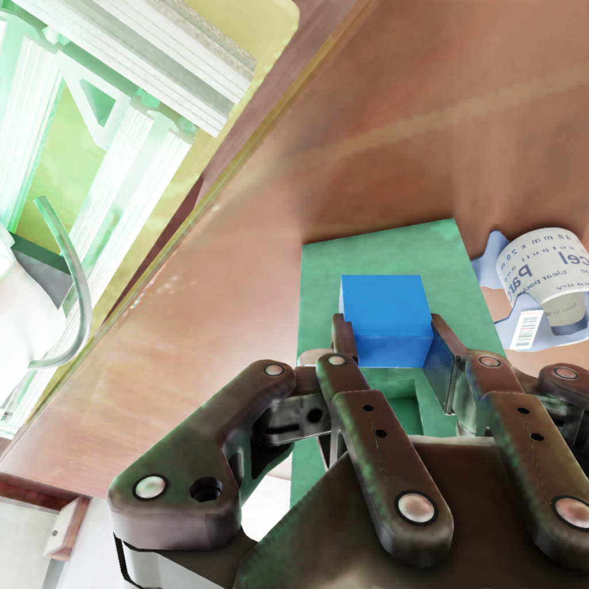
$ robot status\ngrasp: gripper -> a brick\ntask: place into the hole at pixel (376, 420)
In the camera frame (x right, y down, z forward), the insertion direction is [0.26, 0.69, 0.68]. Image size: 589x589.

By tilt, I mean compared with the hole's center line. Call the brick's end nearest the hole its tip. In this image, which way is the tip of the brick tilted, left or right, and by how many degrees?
Left, 14 degrees
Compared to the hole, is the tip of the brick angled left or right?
Left.
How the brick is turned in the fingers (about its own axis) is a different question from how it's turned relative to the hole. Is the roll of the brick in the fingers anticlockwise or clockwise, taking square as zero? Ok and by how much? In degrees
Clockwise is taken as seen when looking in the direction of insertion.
0 deg
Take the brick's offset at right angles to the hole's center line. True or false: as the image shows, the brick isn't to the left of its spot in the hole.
True
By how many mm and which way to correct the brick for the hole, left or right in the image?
8 mm left
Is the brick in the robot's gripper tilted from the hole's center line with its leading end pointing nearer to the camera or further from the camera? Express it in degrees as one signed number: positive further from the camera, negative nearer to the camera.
1
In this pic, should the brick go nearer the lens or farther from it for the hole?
Nearer
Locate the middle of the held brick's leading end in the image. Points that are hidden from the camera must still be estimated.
(378, 342)
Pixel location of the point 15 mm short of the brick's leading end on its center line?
(382, 318)
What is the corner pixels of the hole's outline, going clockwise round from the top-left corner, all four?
(332, 387), (414, 378), (429, 461), (334, 467)
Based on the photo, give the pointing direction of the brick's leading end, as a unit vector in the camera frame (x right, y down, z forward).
[0.02, 0.71, 0.71]
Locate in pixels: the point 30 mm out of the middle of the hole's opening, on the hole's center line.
(366, 381)
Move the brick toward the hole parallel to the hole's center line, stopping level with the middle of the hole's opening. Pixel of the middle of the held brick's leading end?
(384, 372)
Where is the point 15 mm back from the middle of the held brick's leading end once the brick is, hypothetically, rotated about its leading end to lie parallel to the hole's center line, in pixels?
(373, 319)
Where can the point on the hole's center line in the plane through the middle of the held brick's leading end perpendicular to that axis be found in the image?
(369, 392)
